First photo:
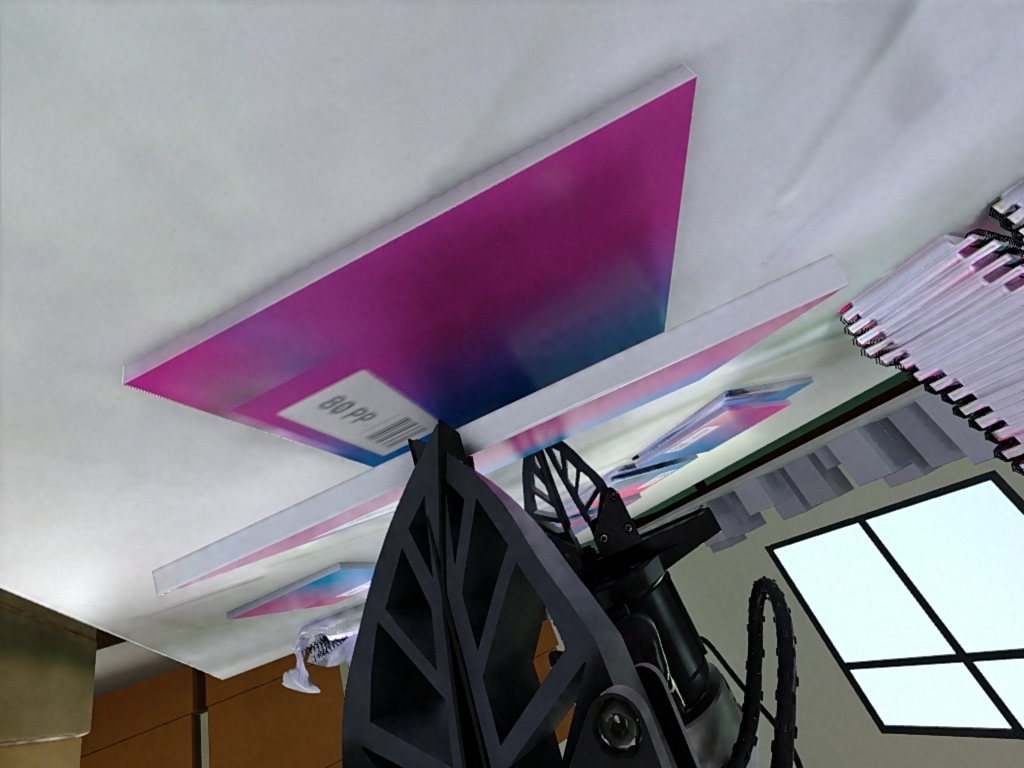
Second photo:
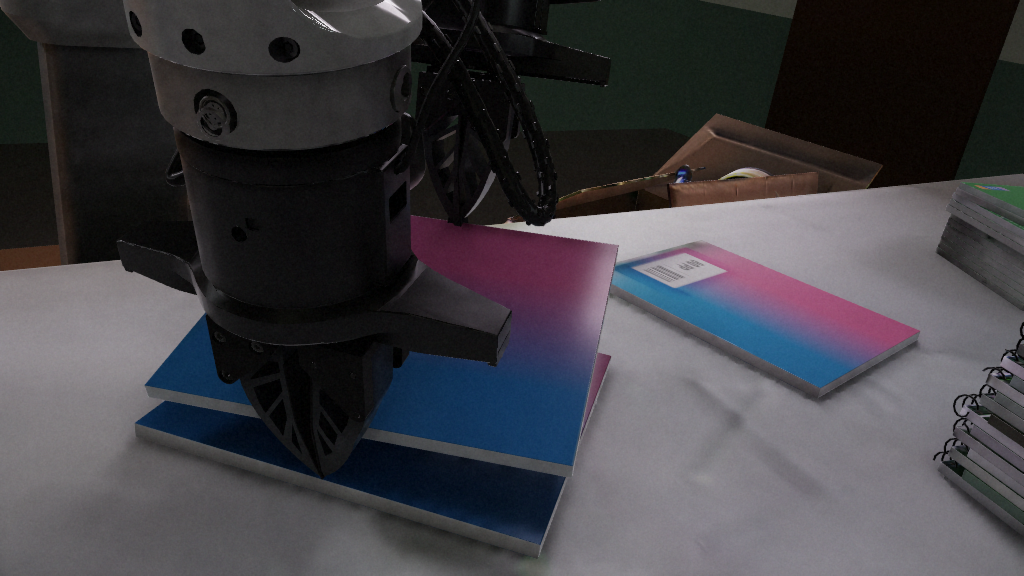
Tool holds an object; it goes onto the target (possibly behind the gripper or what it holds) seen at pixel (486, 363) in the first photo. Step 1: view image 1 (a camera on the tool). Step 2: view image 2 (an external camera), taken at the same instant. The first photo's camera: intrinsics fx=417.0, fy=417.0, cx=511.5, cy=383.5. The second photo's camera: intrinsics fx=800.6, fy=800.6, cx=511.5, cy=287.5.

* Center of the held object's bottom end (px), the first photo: [514, 435]
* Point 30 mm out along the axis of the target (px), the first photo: [508, 416]
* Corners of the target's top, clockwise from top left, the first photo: [120, 385], [698, 74], [662, 353], [402, 477]
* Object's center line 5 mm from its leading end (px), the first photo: [519, 446]
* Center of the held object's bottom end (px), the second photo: [410, 317]
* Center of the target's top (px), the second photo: [406, 384]
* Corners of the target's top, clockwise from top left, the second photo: [133, 423], [321, 284], [612, 355], [540, 545]
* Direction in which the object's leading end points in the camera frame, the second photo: [-0.03, 0.79, 0.61]
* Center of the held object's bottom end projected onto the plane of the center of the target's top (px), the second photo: [405, 384]
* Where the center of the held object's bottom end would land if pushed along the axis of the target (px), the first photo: [484, 364]
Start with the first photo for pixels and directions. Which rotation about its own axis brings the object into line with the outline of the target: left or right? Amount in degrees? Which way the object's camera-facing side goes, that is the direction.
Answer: Right, 5°
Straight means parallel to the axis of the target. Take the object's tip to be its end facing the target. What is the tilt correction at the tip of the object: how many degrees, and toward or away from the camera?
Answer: 15° away from the camera
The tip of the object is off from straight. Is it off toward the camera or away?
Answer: toward
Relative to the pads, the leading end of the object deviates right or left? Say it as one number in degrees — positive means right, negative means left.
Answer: 0
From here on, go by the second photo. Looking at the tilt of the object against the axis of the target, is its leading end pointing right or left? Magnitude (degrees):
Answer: Right, 7°
